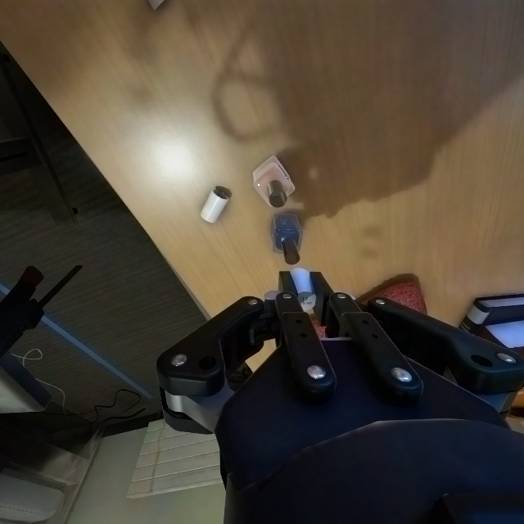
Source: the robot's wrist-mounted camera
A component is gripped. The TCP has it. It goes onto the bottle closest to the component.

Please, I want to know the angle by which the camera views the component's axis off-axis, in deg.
35
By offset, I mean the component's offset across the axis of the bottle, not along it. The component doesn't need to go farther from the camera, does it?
Yes, it does.
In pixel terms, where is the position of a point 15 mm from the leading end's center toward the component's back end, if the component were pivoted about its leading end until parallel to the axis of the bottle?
[301, 291]
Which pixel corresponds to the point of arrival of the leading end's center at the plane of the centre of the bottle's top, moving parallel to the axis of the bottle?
[292, 256]
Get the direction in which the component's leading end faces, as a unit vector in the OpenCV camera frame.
[-0.01, -0.50, 0.87]
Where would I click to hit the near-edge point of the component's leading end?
[295, 268]
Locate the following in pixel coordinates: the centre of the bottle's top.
[292, 258]
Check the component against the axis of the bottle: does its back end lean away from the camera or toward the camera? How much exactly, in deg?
5° toward
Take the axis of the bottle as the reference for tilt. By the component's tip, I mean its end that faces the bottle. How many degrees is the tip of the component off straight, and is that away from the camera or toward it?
5°, away from the camera
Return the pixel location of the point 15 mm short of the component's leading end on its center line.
[301, 289]
